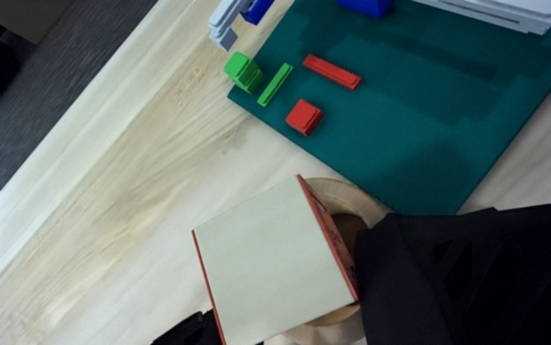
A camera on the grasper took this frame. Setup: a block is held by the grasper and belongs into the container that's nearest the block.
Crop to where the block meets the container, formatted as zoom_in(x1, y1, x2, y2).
zoom_in(220, 115, 450, 345)
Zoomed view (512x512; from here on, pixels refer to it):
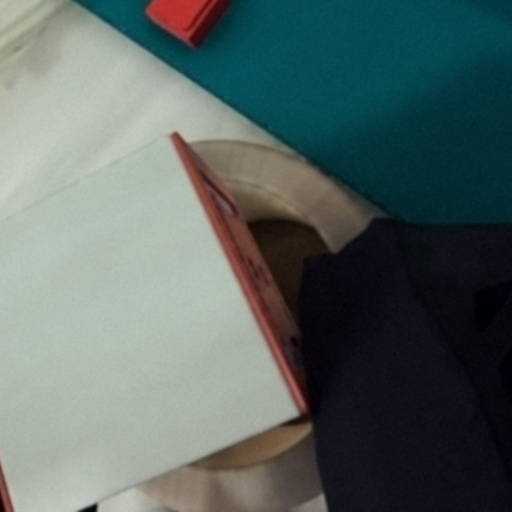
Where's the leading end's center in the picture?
(174, 329)
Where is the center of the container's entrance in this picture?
(205, 315)
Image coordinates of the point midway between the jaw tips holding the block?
(152, 321)
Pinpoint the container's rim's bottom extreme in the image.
(208, 469)
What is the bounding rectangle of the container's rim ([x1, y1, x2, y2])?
[82, 178, 351, 467]
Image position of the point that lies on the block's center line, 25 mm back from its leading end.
(111, 324)
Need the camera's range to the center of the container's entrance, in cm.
11.2 cm
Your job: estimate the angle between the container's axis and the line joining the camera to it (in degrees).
18°
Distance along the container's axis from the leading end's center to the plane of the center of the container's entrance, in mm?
16.7 mm
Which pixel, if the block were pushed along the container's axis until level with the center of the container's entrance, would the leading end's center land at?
(211, 328)
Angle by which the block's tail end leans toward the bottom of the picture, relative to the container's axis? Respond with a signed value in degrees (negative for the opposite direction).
-1
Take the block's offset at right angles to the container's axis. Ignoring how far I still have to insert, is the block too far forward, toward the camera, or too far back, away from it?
It's too far forward.
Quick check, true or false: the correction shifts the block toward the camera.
False
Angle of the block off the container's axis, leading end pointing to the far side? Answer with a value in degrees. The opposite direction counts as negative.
5
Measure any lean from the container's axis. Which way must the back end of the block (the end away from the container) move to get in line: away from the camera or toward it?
Away from the camera
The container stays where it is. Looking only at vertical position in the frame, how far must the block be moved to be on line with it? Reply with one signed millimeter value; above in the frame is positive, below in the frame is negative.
+2.0 mm
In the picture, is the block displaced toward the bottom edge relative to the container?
Yes
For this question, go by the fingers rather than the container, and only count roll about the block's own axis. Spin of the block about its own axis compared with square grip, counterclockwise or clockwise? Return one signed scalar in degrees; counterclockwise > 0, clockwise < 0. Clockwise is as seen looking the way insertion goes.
0
